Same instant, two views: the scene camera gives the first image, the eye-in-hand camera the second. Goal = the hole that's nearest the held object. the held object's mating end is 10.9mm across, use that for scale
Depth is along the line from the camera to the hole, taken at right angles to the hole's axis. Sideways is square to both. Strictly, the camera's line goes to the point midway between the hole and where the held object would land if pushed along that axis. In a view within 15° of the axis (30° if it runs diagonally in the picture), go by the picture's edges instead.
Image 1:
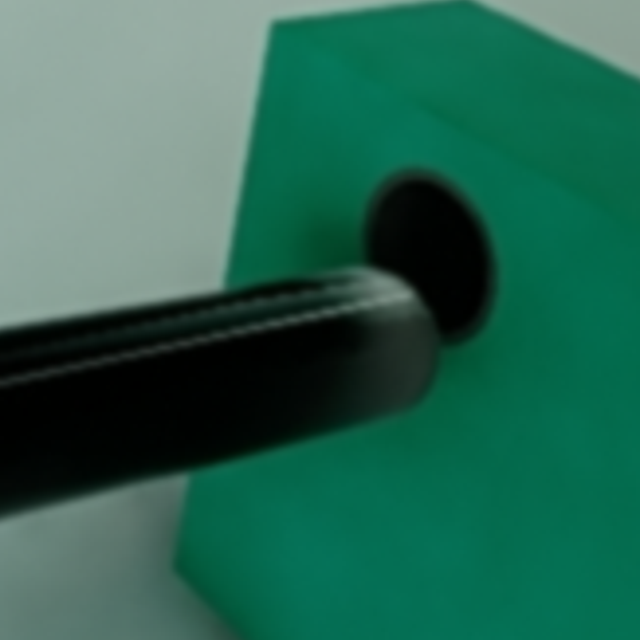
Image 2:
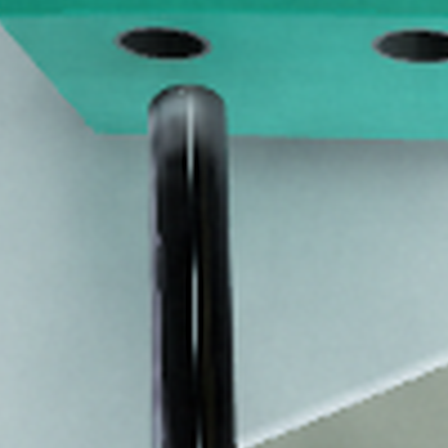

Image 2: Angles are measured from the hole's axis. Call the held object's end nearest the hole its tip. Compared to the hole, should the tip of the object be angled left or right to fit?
Right.
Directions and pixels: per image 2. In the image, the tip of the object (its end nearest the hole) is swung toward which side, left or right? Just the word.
left
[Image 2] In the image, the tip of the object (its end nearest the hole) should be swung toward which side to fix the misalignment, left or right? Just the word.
right
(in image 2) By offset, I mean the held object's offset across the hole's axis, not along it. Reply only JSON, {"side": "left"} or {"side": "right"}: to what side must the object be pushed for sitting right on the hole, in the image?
{"side": "left"}
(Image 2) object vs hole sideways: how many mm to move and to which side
3.9 mm, left
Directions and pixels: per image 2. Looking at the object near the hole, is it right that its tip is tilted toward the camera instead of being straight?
No
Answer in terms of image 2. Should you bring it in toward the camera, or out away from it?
In toward the camera
